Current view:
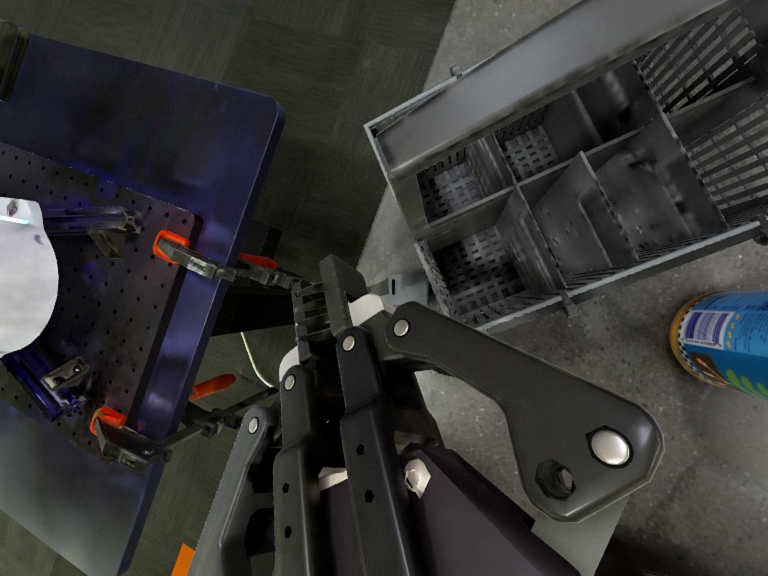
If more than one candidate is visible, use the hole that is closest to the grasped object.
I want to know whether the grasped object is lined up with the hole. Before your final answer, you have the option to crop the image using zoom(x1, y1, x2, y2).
zoom(340, 230, 440, 330)
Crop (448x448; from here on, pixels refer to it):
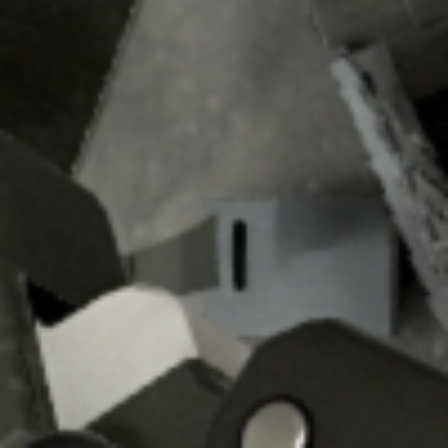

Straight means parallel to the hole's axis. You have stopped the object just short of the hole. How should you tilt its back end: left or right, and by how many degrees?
Left, 2°

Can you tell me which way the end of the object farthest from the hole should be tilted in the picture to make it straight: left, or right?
Left

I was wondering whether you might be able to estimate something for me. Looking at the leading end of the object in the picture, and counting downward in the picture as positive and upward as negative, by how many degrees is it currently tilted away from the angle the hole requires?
-6°

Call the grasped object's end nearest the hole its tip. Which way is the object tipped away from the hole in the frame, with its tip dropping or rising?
rising

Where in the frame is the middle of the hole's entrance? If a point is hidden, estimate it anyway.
(239, 255)

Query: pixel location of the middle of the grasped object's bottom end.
(214, 250)

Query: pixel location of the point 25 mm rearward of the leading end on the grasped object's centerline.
(190, 258)

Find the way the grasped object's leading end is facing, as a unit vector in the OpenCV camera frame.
[0.18, -0.06, 0.98]

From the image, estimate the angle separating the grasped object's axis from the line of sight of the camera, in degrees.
10

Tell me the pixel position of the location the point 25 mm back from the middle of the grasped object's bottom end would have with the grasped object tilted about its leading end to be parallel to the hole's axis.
(185, 243)

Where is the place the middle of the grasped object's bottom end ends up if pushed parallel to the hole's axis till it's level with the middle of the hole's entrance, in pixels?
(241, 257)
